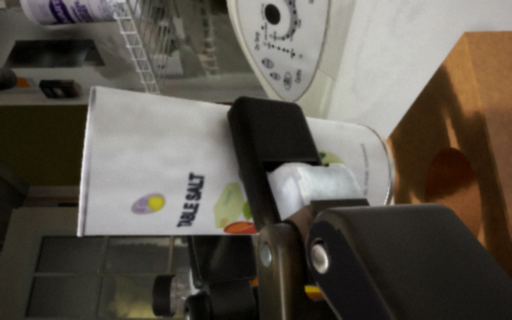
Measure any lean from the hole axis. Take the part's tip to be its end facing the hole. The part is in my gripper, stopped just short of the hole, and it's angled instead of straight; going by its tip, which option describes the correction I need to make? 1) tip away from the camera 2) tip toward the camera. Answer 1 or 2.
2
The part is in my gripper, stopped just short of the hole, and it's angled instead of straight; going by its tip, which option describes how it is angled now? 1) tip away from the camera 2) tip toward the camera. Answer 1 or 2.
1
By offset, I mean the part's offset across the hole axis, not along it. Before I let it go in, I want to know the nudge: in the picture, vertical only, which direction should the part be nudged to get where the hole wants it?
Down
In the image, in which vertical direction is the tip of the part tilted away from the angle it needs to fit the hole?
Down
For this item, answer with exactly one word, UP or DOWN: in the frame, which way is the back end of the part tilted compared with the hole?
UP
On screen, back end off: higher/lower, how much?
Higher, 3.6°
